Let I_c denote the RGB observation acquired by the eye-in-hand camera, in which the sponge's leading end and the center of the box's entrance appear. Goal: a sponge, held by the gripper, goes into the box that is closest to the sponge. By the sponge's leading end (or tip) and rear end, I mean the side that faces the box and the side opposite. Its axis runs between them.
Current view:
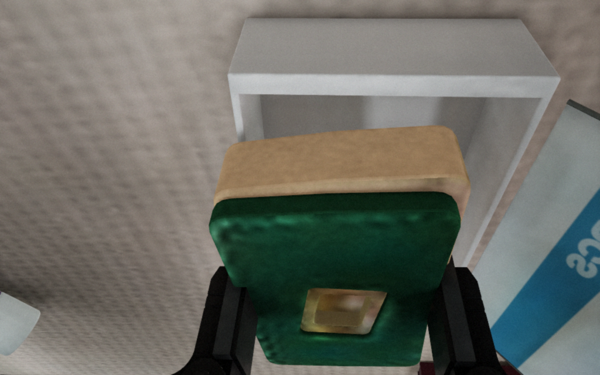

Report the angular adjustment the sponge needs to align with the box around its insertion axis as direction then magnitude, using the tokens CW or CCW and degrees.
CW 5

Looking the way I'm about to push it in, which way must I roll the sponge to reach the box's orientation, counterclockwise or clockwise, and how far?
Clockwise, 5°.

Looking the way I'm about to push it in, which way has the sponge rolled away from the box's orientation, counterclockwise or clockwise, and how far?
Counterclockwise, 5°.

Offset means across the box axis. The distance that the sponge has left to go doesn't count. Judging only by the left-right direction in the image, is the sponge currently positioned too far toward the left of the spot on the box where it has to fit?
Yes
